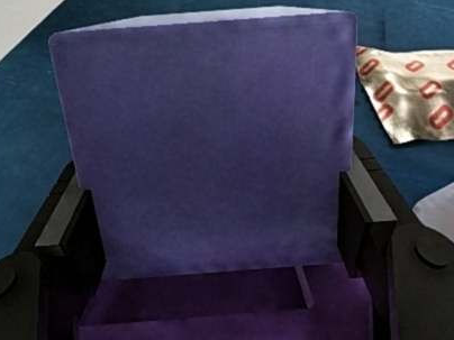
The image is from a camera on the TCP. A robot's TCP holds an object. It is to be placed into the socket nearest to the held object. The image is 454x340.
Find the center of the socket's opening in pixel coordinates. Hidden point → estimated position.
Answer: (195, 223)

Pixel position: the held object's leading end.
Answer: (220, 189)

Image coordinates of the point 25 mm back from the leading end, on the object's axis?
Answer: (215, 133)

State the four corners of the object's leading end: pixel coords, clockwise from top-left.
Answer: (154, 149), (284, 140), (347, 267), (98, 284)

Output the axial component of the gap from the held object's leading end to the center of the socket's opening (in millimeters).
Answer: 13

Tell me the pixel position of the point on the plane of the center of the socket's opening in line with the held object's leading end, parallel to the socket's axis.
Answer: (223, 218)

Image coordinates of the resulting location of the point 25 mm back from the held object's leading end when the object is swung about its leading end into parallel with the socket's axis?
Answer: (214, 131)

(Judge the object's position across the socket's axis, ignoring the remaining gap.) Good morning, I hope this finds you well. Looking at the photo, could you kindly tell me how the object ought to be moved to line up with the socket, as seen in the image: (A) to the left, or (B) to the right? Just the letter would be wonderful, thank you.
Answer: A

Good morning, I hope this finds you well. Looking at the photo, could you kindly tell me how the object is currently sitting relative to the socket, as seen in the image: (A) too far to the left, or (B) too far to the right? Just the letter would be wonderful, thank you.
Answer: B

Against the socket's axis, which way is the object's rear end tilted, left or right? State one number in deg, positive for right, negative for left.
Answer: 1

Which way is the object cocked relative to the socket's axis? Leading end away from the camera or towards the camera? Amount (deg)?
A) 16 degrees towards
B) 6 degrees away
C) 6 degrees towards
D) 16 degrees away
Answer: B

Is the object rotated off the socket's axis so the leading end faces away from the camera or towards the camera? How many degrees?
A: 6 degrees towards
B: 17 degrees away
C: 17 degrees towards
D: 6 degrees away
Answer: D

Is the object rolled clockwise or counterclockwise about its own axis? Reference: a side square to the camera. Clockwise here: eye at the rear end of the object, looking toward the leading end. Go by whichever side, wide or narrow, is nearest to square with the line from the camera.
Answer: Clockwise
